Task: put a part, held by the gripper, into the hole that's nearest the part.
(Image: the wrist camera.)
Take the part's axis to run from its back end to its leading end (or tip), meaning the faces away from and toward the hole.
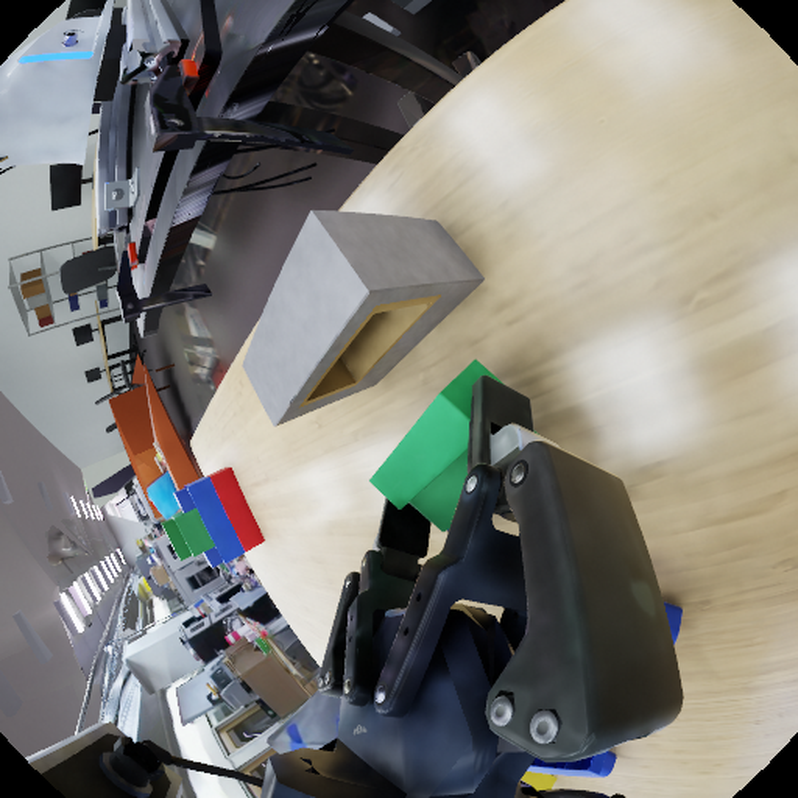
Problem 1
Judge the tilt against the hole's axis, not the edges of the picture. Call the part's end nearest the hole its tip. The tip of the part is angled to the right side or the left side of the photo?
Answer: It is angled to the left side.
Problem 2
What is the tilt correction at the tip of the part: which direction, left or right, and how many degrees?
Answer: Right, 15°
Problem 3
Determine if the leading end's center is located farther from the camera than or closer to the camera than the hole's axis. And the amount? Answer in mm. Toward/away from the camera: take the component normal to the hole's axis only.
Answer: Hard to tell from this view: somewhere between 11.0 mm closer and 0.0 mm. A closer look or another angle would help.
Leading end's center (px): [418, 424]
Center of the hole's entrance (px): [363, 355]
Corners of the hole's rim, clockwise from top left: [374, 313], [432, 302], [356, 382], [305, 402]
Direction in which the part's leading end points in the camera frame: [-0.73, -0.66, 0.14]
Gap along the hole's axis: 37.0 mm
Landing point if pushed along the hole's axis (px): [369, 349]
